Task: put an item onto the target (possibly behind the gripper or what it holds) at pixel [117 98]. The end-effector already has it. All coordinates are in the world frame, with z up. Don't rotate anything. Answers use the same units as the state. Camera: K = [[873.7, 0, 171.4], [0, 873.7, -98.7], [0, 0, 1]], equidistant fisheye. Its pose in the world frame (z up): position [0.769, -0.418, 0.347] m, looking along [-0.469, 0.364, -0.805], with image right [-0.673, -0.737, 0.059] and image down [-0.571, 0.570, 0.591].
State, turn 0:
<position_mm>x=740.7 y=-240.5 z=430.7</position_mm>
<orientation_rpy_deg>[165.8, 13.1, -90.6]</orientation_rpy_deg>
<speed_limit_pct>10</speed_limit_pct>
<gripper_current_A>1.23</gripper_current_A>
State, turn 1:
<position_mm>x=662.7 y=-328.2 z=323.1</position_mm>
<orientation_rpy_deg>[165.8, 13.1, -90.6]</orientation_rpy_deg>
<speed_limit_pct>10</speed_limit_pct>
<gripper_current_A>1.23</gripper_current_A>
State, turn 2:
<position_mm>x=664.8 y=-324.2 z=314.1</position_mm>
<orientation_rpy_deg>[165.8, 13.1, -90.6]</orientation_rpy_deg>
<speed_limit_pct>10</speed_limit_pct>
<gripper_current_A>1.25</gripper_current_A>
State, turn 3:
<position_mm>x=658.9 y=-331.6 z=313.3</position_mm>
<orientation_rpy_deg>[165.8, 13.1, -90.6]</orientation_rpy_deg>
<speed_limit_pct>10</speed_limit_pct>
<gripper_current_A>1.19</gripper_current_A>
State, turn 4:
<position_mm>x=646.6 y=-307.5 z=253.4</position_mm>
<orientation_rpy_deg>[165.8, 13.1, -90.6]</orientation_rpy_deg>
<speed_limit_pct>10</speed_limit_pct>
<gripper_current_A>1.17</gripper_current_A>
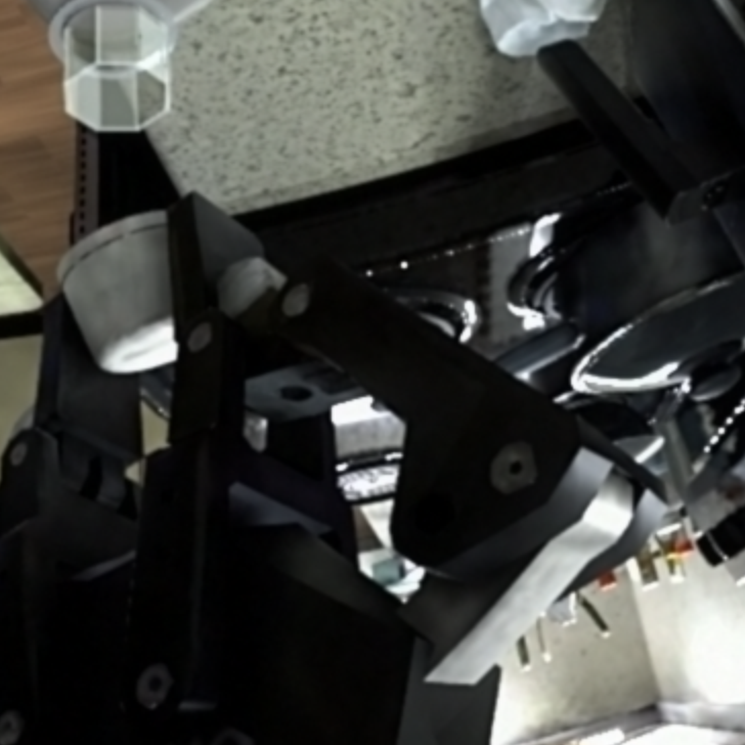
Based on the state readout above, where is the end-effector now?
x=646.6 y=-307.5 z=253.4
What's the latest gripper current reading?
1.17 A
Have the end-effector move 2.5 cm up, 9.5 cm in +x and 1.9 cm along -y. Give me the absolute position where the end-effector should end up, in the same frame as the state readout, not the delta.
x=741.6 y=-326.5 z=278.4
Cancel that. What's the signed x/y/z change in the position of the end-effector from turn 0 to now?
x=-94.1 y=-67.0 z=-177.3
